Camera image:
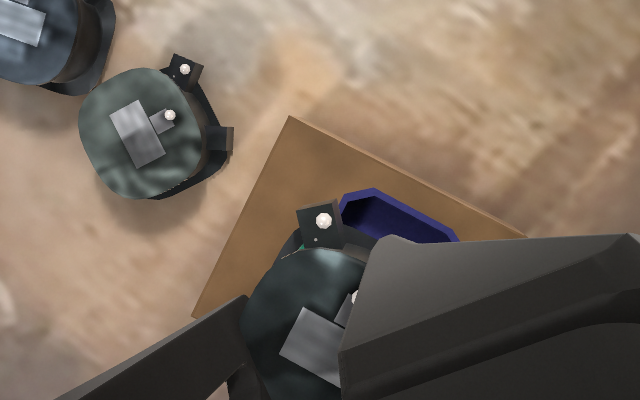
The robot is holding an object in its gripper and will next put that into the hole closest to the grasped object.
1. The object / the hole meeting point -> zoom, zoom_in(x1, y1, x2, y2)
zoom_in(190, 50, 540, 400)
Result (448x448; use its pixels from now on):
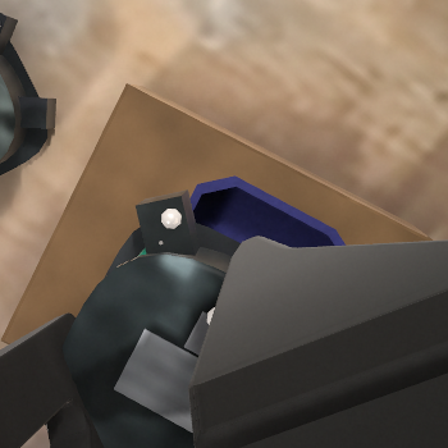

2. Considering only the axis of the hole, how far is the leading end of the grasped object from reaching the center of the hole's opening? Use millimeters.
Hard to tell from nearly end-on: about 34 to 51 mm. A side view would help.
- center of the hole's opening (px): (249, 298)

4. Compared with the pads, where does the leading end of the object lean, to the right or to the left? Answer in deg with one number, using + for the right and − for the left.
0
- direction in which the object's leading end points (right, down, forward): [0.15, -0.11, 0.98]

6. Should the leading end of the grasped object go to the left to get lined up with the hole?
no

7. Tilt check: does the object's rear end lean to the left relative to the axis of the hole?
yes

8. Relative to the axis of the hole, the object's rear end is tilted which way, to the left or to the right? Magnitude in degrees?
left, 3 deg
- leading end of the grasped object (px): (205, 331)
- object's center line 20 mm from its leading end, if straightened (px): (197, 375)

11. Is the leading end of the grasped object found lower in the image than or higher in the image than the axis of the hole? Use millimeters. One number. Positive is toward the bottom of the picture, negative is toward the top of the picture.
-3.9

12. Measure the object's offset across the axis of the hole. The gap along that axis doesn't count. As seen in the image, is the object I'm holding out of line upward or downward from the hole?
upward
